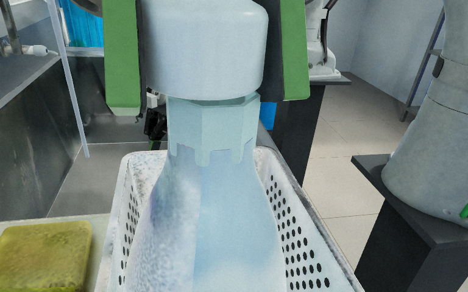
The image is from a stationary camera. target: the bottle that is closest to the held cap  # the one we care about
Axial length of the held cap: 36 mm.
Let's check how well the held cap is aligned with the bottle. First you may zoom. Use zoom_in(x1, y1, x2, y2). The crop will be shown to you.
zoom_in(100, 0, 310, 210)
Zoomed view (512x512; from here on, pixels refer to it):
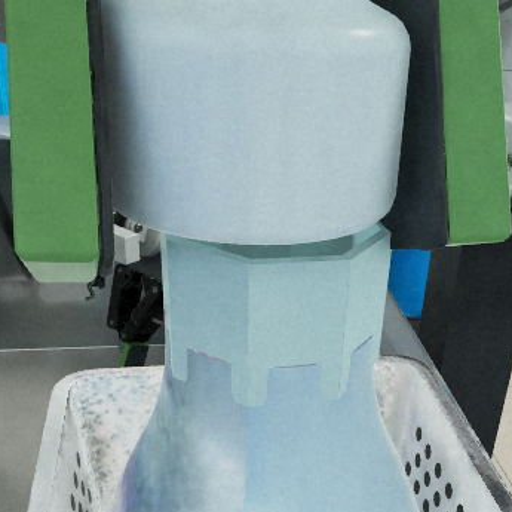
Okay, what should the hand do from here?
Move the held cap 3 mm to the right. Then push it straight on.
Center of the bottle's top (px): (274, 217)
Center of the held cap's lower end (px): (249, 196)
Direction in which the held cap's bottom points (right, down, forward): [-0.07, 0.86, 0.51]
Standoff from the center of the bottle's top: 3 mm
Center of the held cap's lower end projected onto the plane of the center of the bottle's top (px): (249, 218)
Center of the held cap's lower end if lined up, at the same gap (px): (275, 195)
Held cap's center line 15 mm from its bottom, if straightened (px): (251, 63)
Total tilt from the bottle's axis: 1°
